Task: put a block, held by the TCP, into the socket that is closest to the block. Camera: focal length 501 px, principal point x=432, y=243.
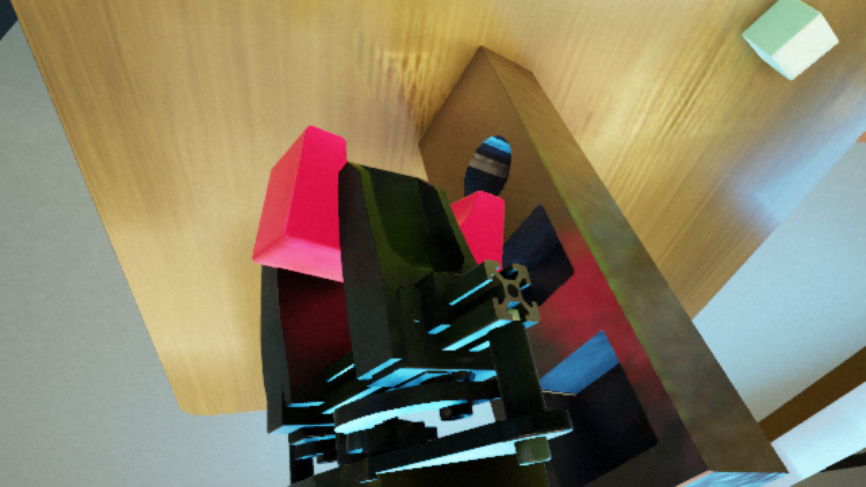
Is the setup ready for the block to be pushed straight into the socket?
Not yet. Roll the block 29° counterclockwise, as seen from its rear end. Then push it straight in.

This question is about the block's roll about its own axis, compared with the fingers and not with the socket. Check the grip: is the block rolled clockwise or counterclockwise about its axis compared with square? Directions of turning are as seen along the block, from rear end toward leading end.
Clockwise

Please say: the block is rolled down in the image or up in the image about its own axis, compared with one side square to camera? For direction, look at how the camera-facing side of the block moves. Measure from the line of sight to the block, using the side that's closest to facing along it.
Up

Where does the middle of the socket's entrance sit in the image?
x=524, y=268

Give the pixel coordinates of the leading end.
x=471, y=254

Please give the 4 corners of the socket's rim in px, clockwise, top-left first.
x=540, y=202, x=575, y=272, x=508, y=334, x=484, y=264

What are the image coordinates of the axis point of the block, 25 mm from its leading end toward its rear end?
x=398, y=233

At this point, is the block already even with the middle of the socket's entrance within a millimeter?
No

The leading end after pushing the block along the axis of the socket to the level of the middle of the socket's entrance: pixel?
x=524, y=269
